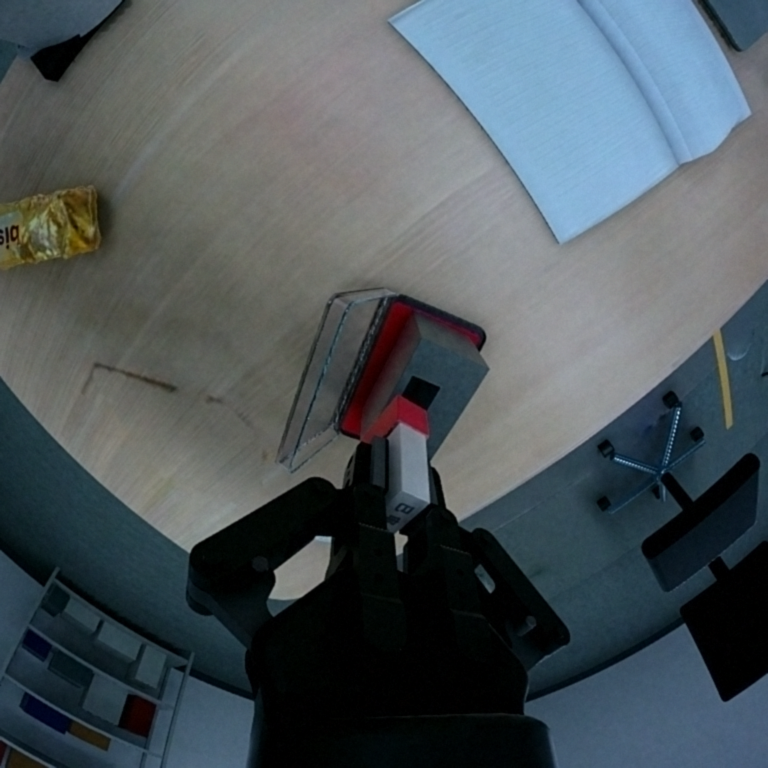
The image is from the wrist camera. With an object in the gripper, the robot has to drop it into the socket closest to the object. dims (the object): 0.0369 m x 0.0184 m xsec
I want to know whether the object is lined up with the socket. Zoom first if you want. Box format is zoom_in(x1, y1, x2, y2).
zoom_in(300, 290, 590, 580)
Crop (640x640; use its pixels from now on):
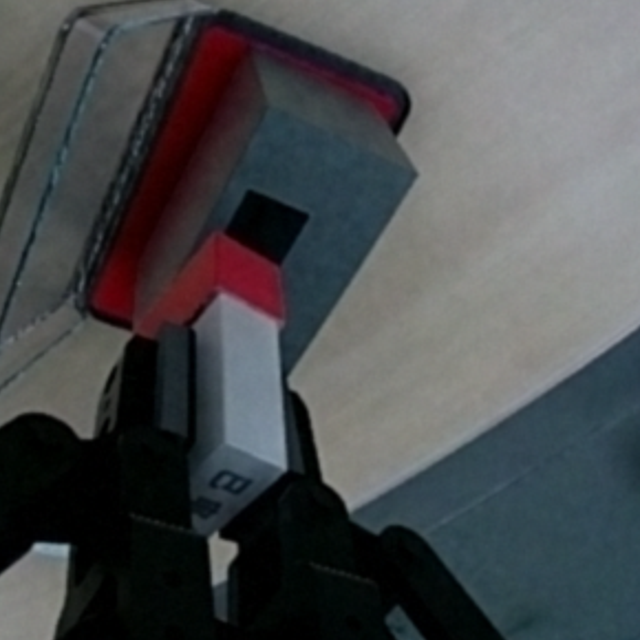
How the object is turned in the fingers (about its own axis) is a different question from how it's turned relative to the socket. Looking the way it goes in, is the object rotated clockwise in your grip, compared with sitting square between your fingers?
Yes
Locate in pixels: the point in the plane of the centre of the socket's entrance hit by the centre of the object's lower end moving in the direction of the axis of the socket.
(199, 233)
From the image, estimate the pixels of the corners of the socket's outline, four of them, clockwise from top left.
(248, 188), (310, 215), (248, 318), (188, 296)
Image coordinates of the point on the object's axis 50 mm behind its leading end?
(203, 452)
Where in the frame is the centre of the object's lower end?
(203, 300)
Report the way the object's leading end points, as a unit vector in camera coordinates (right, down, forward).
[0.02, -0.50, 0.86]
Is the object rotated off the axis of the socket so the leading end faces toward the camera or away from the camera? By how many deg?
toward, 3°
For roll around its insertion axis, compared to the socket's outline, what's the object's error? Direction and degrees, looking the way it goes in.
Clockwise 8°
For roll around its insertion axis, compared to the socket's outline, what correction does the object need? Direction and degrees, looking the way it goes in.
Counterclockwise 8°
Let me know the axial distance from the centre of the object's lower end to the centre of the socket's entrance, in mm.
34 mm
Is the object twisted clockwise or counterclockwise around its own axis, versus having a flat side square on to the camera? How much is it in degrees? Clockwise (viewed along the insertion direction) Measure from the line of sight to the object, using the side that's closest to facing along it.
clockwise, 34°
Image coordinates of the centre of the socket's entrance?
(248, 256)
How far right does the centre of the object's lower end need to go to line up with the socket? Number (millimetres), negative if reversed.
13
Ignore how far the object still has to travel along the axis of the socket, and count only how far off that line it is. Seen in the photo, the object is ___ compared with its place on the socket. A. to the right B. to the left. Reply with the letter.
B
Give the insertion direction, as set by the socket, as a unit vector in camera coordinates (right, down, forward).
[-0.02, -0.45, 0.89]
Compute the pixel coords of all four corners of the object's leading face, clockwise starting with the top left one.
(215, 229), (279, 266), (193, 363), (132, 332)
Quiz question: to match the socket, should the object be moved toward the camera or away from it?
Away from it
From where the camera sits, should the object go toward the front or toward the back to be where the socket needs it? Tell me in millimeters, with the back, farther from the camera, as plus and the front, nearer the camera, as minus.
+9 mm
